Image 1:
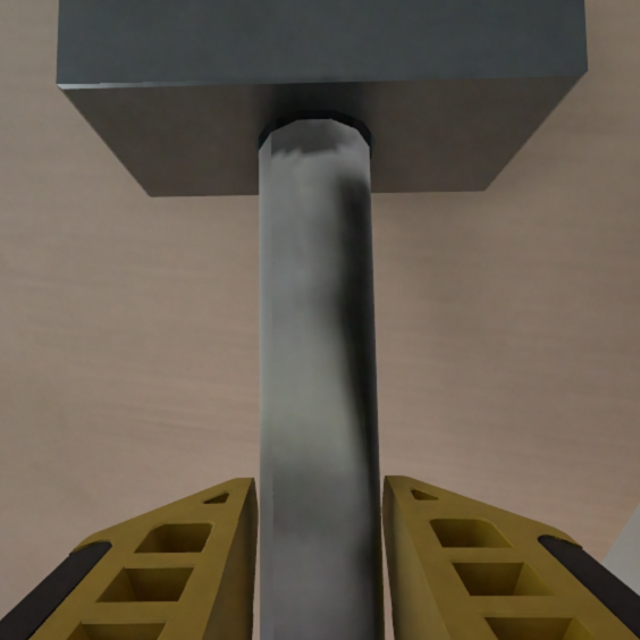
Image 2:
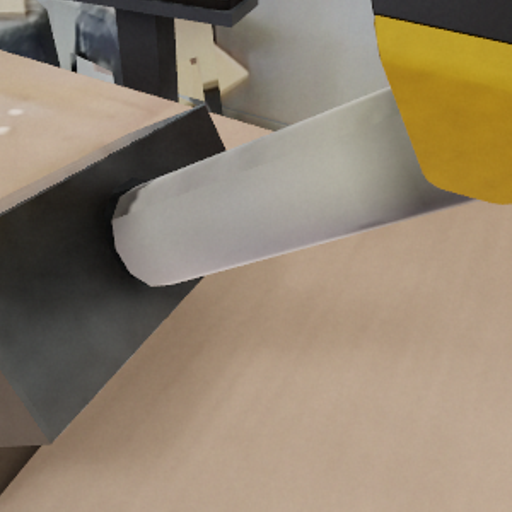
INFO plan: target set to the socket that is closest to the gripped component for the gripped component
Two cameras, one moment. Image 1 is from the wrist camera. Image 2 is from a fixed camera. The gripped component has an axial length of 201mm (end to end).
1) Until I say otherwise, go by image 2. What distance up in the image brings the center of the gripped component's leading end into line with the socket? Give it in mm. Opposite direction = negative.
1.6
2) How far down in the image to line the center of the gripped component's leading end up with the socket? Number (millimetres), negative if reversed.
-1.6
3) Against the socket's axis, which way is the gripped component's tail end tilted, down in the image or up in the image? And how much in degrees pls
2 deg up
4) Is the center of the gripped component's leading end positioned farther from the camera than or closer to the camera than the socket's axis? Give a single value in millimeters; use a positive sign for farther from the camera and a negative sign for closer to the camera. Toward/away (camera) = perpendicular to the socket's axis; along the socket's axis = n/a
0.3
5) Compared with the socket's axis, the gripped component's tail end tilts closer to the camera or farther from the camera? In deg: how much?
1 deg closer
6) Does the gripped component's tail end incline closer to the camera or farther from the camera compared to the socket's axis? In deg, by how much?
1 deg closer
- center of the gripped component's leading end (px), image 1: x=314, y=157
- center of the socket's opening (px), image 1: x=314, y=150
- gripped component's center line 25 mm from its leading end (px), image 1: x=313, y=255
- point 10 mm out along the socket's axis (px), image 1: x=315, y=190
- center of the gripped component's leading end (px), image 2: x=152, y=235
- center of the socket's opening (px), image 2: x=148, y=230
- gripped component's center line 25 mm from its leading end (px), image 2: x=228, y=211
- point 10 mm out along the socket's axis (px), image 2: x=178, y=222
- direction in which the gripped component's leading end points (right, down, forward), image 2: [-0.85, 0.26, 0.46]
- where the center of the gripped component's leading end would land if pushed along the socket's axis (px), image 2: x=150, y=236
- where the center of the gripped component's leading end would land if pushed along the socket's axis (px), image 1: x=313, y=154
